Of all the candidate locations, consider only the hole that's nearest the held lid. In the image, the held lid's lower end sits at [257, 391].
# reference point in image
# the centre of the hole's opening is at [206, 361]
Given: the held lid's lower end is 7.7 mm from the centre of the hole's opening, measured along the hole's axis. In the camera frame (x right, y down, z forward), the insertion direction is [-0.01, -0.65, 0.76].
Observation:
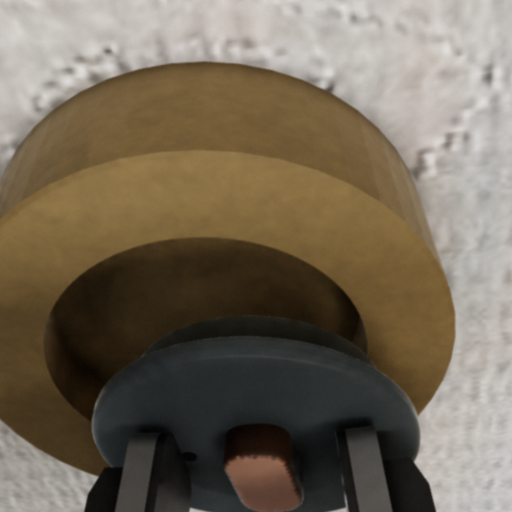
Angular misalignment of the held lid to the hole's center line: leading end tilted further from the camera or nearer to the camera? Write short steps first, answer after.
If it were straight, the held lid would be seen about 51° from end-on
It's seen about 57° from end-on
Its rear end leans 57 - 51 = 6° further from the camera, so its leading end points nearer to the camera
Answer: Nearer

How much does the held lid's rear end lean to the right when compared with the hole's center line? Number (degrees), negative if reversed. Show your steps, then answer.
Leading end at [257, 391]
10 mm back along its center line: [254, 437]
If it were straight, that would be at [258, 433]
The difference has a component of 3.2 px to the left
At about 5.31 px/mm, that's 3.2 / 5.31 = 0.6 mm
Its rear end leans asin(0.6 / 10) = 3° that way, so its leading end points to the right
Answer: -3

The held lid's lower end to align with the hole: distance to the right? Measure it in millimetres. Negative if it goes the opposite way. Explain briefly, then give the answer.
Leading end at [257, 391], hole at [206, 361]
Gap along the axis ≈ 7.7 mm
Pushed straight in, it lands at [256, 362]
Its miss has a component of 49.6 px to the right
Scale that way ≈ 4.86 px/mm
Offset = 49.6 / 4.86 = 10.2 mm
Answer: -10.2

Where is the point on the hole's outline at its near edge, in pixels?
[202, 237]
